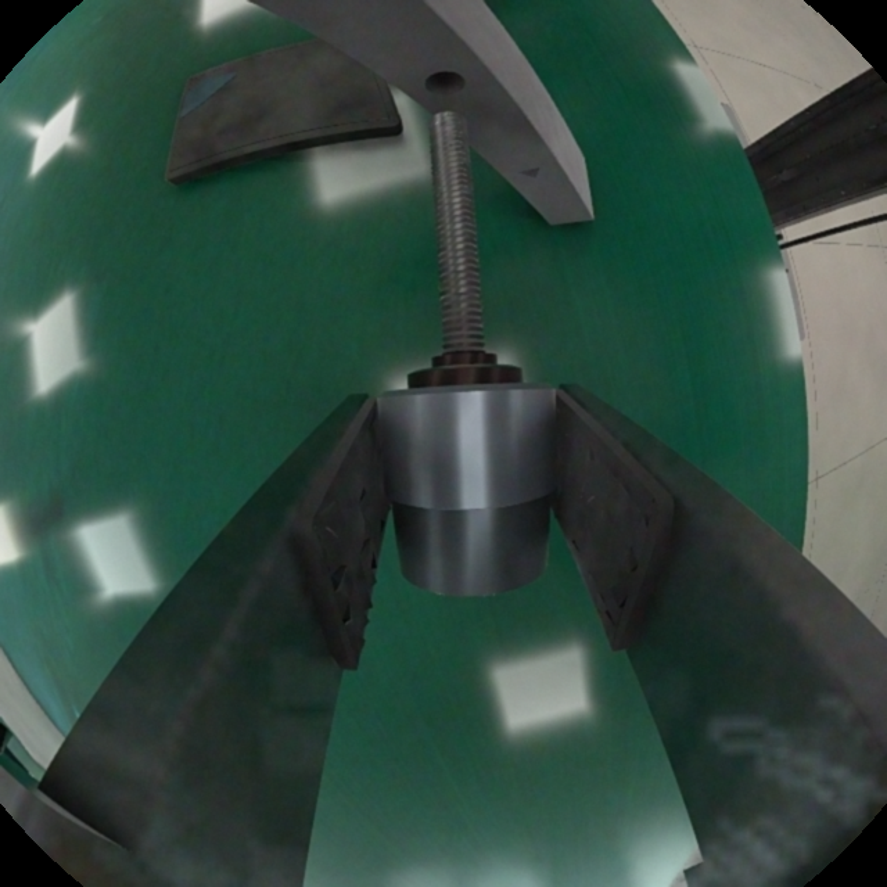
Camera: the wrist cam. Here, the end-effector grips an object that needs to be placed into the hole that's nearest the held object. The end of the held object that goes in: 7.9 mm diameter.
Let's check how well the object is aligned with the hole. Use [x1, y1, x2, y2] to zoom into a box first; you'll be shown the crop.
[330, 20, 570, 260]
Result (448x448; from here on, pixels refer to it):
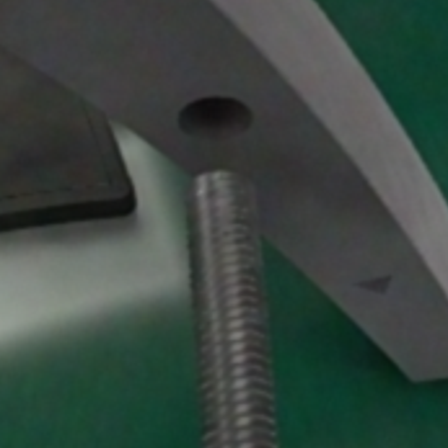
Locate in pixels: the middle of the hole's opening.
[215, 119]
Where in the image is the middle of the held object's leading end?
[219, 192]
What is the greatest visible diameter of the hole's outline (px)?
77 px
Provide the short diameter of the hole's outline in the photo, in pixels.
44 px
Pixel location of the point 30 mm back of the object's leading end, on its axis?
[237, 412]
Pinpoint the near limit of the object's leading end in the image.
[218, 171]
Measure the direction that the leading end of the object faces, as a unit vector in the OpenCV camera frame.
[-0.06, -0.99, -0.12]
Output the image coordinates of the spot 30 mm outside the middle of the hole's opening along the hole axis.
[230, 325]
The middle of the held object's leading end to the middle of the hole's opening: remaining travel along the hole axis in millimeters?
9.6 mm
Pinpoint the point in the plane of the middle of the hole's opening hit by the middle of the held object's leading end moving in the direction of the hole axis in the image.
[215, 135]
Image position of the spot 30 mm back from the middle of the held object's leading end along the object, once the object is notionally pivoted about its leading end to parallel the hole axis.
[234, 418]
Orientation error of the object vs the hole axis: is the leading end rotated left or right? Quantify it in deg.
Left, 1°
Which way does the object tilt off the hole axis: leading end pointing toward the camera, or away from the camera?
Away
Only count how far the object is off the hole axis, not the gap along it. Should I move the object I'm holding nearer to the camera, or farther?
I should move it nearer.
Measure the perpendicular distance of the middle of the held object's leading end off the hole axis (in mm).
3.3 mm
